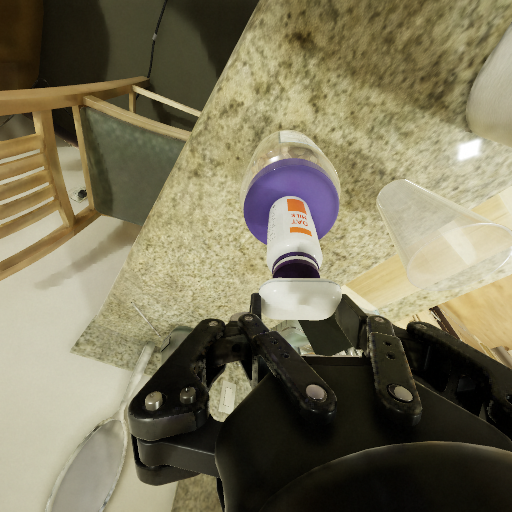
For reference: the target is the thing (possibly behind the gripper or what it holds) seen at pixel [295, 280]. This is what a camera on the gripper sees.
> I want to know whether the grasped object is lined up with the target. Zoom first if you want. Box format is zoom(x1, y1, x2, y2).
zoom(260, 240, 360, 340)
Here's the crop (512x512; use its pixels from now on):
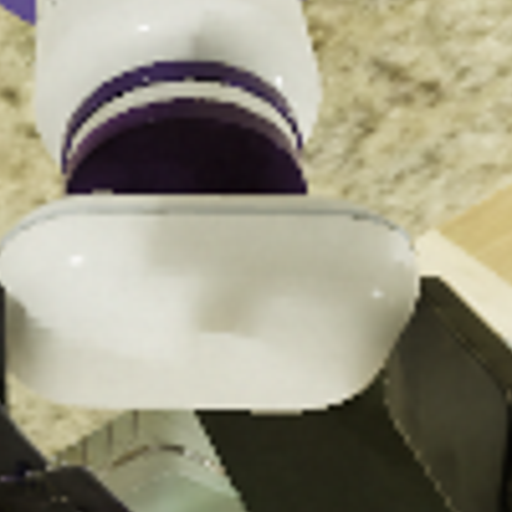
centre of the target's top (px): (183, 207)
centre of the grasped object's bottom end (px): (190, 253)
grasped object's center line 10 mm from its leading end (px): (196, 312)
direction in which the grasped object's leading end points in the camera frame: [0.03, -0.76, 0.65]
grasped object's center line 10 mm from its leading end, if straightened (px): (195, 306)
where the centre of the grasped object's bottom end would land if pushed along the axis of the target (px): (185, 207)

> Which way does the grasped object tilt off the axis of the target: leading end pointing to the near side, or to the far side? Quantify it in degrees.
9 deg to the near side
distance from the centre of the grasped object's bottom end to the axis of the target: 0 mm
